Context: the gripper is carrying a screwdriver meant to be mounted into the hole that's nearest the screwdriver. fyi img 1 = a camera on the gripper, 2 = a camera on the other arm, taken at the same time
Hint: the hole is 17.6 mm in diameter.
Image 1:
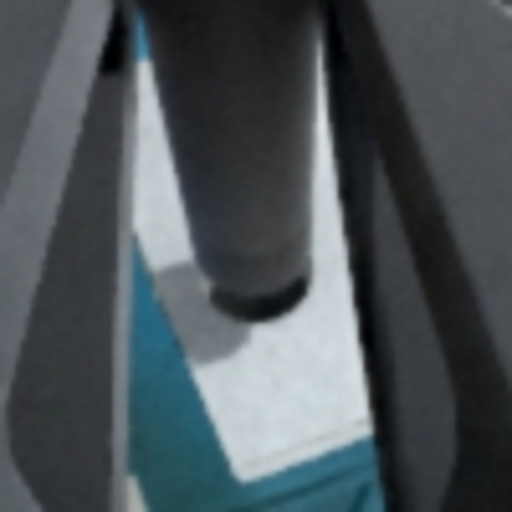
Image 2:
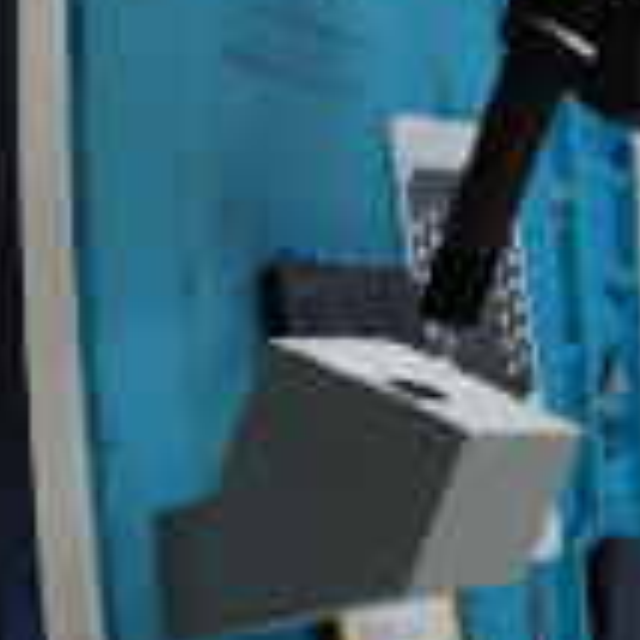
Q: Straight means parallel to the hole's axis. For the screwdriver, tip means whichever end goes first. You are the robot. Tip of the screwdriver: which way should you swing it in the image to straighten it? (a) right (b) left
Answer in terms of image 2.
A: b
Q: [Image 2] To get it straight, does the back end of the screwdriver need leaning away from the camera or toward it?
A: Toward the camera
